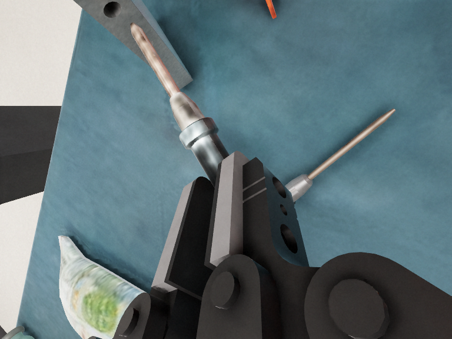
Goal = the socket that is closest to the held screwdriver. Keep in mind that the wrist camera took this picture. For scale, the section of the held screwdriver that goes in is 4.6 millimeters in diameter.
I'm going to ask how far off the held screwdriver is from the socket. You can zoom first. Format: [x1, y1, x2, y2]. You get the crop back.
[70, 0, 190, 120]
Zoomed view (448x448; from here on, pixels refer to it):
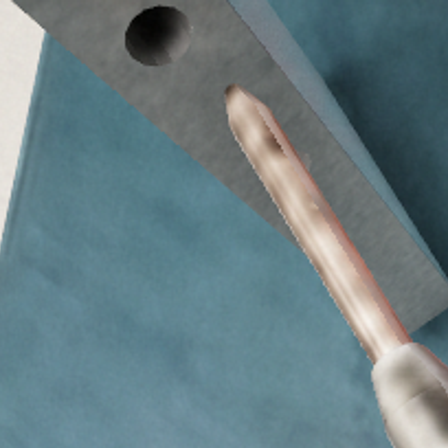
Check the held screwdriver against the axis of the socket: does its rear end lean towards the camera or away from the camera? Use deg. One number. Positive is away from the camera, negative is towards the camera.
-5
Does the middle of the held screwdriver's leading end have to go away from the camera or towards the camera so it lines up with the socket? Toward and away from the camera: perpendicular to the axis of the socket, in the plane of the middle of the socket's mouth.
towards
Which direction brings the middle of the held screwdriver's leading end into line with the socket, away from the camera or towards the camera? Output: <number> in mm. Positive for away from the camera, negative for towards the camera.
-6.0
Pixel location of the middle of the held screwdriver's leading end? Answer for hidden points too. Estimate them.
[233, 92]
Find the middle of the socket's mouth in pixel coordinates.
[159, 37]
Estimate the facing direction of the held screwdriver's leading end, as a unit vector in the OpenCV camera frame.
[-0.52, -0.85, 0.09]
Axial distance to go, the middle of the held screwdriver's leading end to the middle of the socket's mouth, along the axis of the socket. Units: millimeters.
3.7 mm
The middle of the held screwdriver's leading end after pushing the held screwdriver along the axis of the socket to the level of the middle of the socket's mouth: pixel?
[214, 62]
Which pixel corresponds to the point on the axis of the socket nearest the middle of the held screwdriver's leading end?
[179, 69]
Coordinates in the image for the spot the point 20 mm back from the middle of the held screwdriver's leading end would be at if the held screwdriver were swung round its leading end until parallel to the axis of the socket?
[336, 256]
